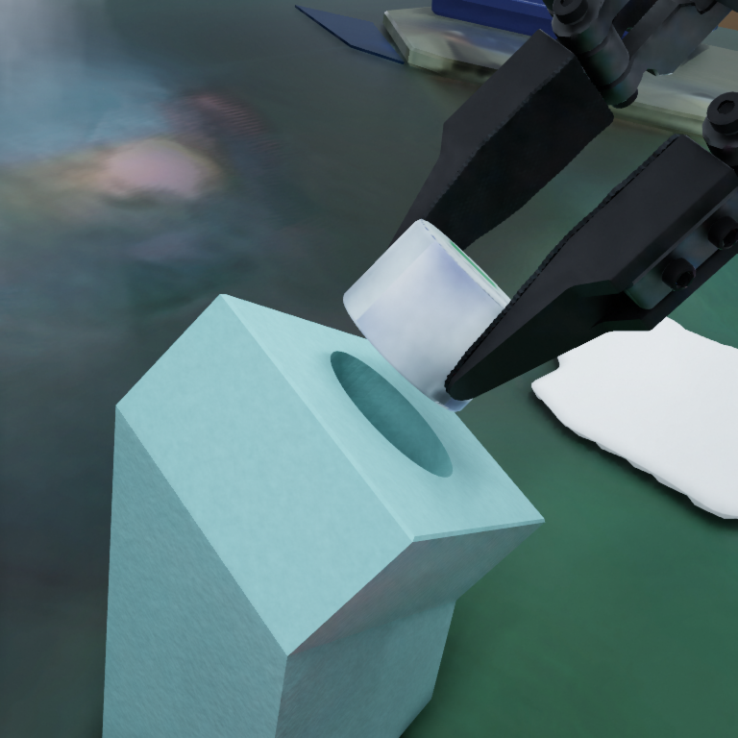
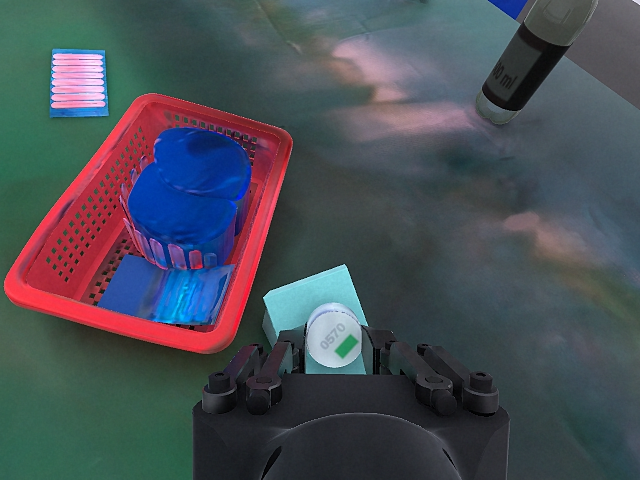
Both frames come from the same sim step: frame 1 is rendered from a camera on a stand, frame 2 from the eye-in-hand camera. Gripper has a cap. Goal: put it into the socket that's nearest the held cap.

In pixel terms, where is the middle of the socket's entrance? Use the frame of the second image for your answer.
x=328, y=338
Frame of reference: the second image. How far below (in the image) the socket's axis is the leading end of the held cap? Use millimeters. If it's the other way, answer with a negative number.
-8
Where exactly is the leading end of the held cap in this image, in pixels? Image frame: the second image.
x=332, y=329
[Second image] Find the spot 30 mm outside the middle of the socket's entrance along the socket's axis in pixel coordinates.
x=329, y=352
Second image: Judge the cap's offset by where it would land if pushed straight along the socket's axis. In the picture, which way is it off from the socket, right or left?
right
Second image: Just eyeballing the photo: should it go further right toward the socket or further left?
It should go further left.
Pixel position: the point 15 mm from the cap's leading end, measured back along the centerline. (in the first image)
x=455, y=299
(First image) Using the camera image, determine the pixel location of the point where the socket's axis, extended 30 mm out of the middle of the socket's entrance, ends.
x=498, y=310
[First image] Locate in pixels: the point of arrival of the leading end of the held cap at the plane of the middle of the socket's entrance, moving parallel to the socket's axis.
x=362, y=391
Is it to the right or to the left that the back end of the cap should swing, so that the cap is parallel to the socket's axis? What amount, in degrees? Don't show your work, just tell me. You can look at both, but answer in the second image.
1° left
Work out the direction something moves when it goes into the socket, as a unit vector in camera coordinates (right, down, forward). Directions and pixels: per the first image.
[-0.69, 0.68, 0.24]
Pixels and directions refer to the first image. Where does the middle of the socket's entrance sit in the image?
x=392, y=412
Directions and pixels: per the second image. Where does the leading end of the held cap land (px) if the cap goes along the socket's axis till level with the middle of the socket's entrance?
x=332, y=324
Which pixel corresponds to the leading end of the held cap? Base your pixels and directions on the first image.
x=401, y=353
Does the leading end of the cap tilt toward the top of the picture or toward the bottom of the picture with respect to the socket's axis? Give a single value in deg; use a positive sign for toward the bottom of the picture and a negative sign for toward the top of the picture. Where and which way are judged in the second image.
-1
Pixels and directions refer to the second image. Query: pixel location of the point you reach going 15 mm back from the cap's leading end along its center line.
x=333, y=335
